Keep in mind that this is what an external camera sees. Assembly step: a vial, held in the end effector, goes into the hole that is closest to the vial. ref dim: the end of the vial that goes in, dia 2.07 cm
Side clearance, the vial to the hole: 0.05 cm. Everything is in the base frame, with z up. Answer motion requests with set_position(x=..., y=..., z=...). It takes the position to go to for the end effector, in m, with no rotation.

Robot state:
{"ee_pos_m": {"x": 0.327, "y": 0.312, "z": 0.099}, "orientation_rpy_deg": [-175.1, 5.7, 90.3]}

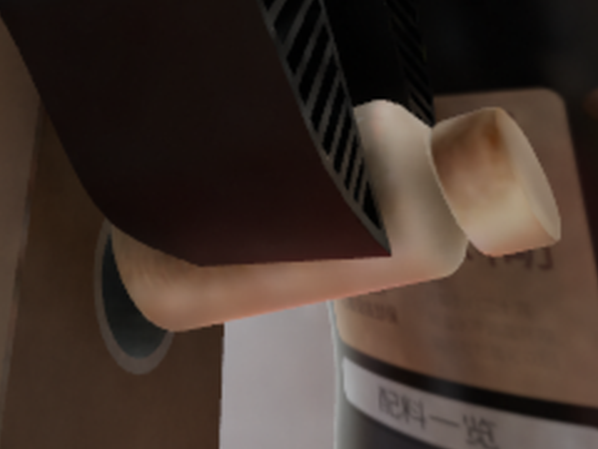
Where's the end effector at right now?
{"x": 0.327, "y": 0.312, "z": 0.099}

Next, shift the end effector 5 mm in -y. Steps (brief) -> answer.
Now at {"x": 0.327, "y": 0.312, "z": 0.099}
Move by {"x": 0.000, "y": -0.005, "z": 0.000}
x: 0.327 + 0.000 = 0.327
y: 0.312 - 0.005 = 0.307
z: 0.099 + 0.000 = 0.099
Answer: set_position(x=0.327, y=0.307, z=0.099)
